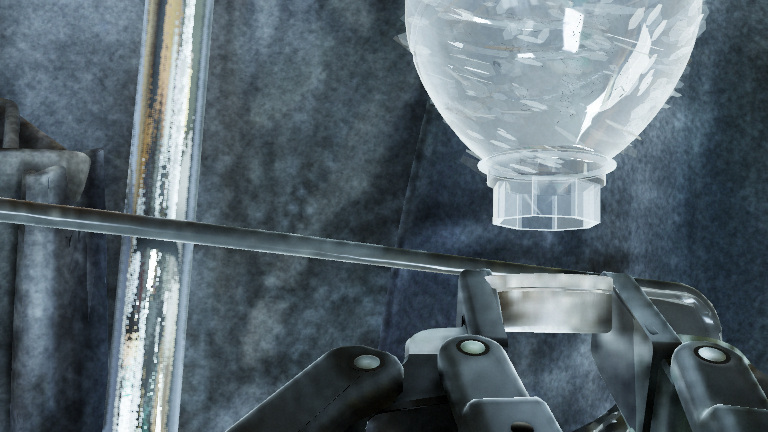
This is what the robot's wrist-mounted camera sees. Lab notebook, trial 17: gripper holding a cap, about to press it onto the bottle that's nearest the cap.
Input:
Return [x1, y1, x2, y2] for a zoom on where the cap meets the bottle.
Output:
[420, 180, 620, 380]
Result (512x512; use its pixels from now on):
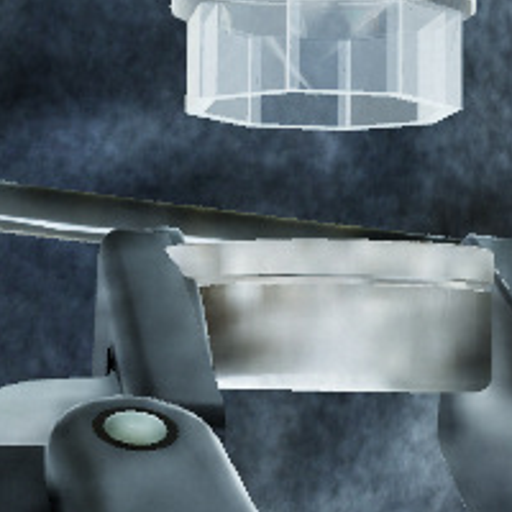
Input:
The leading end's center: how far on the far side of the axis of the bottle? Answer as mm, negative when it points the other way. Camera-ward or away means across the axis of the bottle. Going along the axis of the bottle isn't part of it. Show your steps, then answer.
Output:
Leading end at (323, 251), bottle at (319, 110)
Gap along the axis ≈ 11.4 mm
Pushed straight on, it lands at (324, 122)
Its miss has a component of 11.5 px further from the camera
Scale that way ≈ 1.69 px/mm
Offset = 11.5 / 1.69 = 6.8 mm
Final answer: +6.8
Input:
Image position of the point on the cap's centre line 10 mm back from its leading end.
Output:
(325, 366)
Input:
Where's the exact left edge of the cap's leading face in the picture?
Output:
(160, 250)
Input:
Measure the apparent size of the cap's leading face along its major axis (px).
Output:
333
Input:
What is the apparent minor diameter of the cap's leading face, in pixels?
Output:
22
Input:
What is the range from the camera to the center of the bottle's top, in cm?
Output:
16.0 cm
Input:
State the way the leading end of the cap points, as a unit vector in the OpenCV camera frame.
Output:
[0.02, -0.99, 0.15]
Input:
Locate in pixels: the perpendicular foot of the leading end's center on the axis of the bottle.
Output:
(318, 244)
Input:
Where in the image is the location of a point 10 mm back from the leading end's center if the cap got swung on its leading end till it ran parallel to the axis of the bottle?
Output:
(322, 366)
